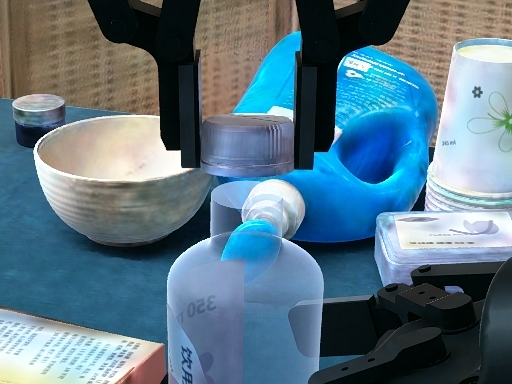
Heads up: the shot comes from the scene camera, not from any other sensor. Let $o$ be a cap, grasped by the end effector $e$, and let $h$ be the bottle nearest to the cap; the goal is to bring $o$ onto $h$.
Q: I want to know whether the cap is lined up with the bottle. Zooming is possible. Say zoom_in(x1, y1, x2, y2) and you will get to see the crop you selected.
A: zoom_in(170, 80, 320, 230)
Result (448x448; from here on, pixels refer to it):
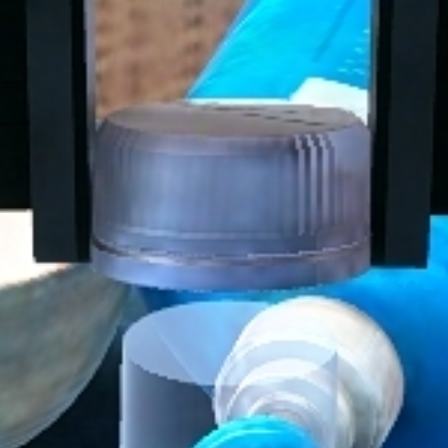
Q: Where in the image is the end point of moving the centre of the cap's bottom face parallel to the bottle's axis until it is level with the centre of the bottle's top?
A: [231, 325]
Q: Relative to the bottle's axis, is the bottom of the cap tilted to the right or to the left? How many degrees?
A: 0°
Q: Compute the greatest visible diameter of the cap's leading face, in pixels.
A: 281 px
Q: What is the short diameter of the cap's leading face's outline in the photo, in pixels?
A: 54 px
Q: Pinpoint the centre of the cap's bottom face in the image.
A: [231, 264]
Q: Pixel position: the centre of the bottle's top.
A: [230, 342]
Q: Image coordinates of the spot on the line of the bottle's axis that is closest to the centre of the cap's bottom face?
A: [230, 280]
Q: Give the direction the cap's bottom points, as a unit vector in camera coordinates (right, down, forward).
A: [0.00, 0.98, 0.21]
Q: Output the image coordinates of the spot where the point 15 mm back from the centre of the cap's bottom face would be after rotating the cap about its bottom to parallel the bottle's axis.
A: [232, 144]
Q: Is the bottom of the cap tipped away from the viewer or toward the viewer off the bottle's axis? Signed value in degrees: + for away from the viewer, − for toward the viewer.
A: -11
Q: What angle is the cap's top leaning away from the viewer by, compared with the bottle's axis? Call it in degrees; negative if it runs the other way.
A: 11
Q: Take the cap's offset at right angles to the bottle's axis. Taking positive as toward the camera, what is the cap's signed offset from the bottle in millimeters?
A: -4.9 mm
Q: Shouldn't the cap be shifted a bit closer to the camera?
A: Yes
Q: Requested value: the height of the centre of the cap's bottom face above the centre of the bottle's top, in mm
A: 7.7 mm
